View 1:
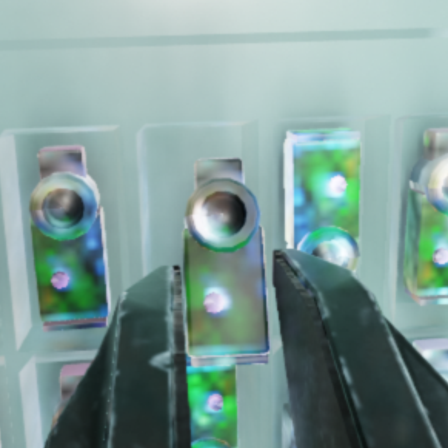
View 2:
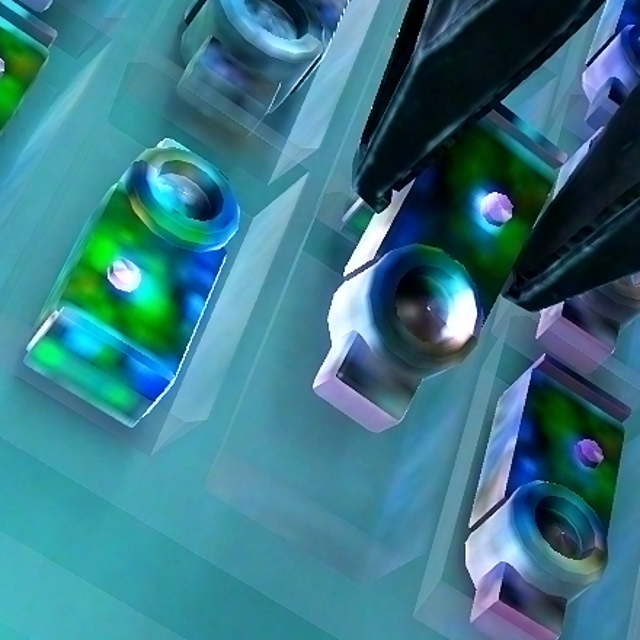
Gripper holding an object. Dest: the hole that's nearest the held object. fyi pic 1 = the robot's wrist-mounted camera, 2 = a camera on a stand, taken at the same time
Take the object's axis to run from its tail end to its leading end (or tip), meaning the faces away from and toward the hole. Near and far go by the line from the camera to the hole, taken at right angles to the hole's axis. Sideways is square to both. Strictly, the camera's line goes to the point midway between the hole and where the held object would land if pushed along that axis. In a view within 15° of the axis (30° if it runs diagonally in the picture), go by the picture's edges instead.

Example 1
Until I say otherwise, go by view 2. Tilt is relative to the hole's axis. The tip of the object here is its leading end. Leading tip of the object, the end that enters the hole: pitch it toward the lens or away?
Toward the lens
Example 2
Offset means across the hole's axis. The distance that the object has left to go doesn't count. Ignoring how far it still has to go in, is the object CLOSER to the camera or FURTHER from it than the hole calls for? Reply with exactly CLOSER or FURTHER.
FURTHER
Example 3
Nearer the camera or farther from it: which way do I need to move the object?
Nearer the camera.
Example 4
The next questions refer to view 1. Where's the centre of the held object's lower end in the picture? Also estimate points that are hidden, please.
(221, 261)
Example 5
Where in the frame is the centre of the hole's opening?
(200, 235)
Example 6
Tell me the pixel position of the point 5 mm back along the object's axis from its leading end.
(223, 258)
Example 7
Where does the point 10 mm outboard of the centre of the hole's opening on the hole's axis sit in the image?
(206, 249)
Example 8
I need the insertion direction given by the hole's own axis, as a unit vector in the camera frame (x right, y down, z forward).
[-0.09, -0.23, 0.97]
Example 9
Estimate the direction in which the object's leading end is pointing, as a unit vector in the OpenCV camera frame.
[-0.01, 0.15, 0.99]
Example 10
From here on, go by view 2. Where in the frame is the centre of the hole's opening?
(371, 364)
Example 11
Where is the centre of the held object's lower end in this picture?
(413, 276)
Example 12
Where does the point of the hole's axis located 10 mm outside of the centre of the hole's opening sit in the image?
(427, 305)
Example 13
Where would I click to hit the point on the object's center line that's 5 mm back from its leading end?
(438, 261)
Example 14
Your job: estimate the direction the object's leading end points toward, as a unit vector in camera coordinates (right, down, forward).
[-0.48, 0.22, 0.85]
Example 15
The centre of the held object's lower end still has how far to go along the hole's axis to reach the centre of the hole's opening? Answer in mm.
10.4 mm
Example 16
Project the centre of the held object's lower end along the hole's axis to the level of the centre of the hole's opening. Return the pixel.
(355, 337)
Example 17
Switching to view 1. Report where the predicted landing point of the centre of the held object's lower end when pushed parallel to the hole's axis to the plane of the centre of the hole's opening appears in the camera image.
(214, 245)
